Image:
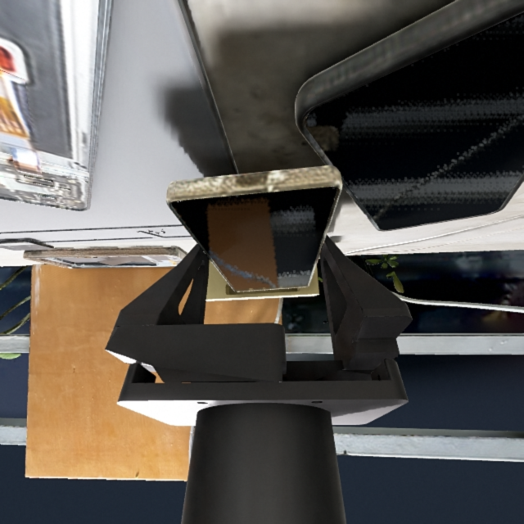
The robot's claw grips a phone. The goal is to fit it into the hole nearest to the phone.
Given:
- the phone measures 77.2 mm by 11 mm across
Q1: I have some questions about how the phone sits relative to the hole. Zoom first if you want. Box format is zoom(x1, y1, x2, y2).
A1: zoom(160, 140, 370, 350)
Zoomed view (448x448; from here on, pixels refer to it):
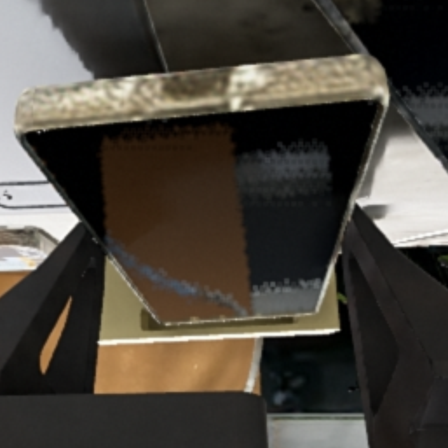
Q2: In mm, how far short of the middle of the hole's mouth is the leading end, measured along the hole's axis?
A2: Can't tell exactly from nearly end-on: probably 3 to 32 mm. A side view would settle it.
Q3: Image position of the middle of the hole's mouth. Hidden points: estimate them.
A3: (219, 315)
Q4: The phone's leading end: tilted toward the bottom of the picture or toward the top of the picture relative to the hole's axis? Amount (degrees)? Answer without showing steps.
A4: down, 9.9 degrees
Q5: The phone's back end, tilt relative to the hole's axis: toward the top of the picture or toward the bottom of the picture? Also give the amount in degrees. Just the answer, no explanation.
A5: up, 9.9 degrees
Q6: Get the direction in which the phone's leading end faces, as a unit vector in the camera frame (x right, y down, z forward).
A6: [0.08, 0.34, 0.94]
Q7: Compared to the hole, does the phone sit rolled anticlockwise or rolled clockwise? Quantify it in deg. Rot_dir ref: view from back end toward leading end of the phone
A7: anticlockwise, 0.7 degrees
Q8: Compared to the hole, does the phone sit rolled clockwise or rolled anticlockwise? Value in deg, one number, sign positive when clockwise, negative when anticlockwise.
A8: -0.7
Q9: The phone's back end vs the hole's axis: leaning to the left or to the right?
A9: left
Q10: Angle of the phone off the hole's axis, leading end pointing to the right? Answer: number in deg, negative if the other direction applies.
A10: 3.0
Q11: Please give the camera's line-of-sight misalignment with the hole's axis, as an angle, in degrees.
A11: 4.9 degrees
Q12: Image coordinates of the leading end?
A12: (237, 309)
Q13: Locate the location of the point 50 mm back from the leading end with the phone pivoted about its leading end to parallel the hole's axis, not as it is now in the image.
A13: (237, 298)
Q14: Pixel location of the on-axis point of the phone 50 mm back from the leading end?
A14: (231, 277)
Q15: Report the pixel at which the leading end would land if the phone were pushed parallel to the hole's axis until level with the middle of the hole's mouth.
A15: (237, 311)
